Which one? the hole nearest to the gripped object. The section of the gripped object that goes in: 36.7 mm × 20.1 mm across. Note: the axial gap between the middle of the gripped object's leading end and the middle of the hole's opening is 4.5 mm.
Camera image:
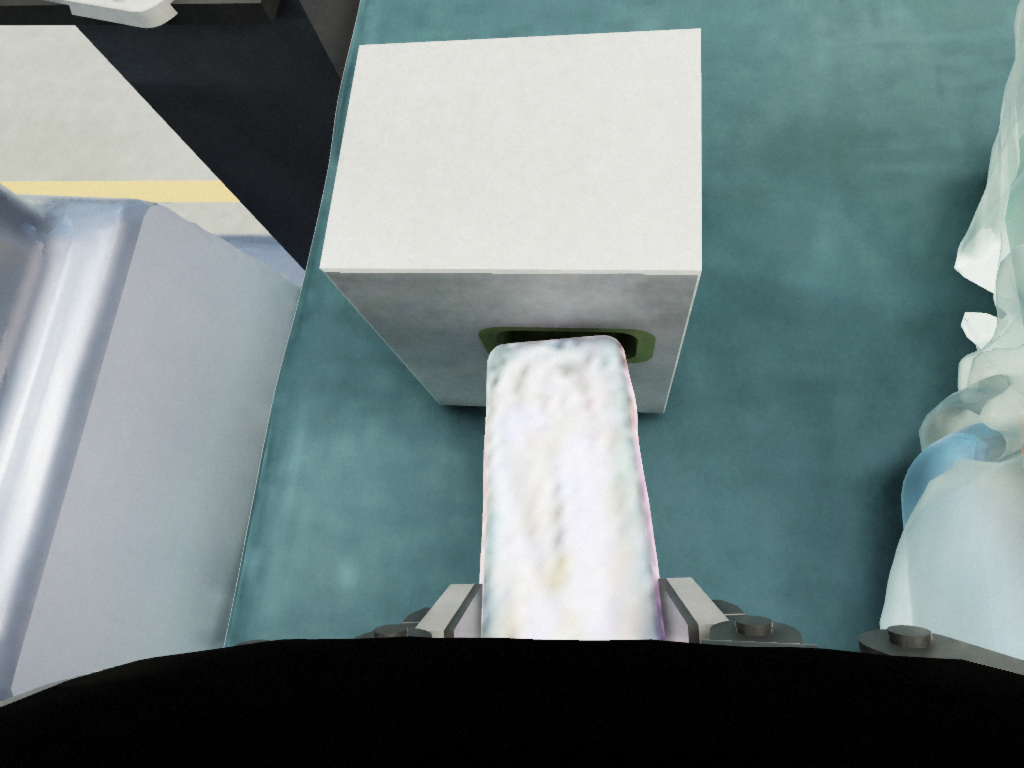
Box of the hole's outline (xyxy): [492, 330, 638, 360]
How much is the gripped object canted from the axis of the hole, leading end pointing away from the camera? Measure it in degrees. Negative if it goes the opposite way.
17.3
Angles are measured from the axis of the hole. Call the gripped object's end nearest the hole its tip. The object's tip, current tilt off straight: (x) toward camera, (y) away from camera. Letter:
y
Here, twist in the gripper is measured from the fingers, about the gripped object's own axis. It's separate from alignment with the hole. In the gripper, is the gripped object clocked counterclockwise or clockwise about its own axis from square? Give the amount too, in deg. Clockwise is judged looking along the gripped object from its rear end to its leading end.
1.2 deg counterclockwise
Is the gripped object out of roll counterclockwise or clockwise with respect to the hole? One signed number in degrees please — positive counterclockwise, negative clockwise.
-0.9
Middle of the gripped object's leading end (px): (556, 354)
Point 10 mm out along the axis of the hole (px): (565, 380)
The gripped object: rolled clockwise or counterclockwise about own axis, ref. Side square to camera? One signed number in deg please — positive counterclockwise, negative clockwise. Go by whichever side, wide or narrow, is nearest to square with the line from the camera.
1.5
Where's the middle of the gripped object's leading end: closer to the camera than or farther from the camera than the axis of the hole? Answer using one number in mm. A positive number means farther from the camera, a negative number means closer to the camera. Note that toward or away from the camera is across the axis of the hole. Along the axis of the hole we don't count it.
-5.4
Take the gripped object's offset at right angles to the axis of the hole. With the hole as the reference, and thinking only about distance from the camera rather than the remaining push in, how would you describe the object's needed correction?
Further from the camera
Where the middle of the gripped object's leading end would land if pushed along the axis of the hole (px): (557, 338)
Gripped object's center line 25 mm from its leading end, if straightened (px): (550, 447)
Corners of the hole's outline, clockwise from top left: (492, 330), (638, 332), (636, 360), (504, 357)
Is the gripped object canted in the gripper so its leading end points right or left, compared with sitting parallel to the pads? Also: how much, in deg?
0.8 deg left
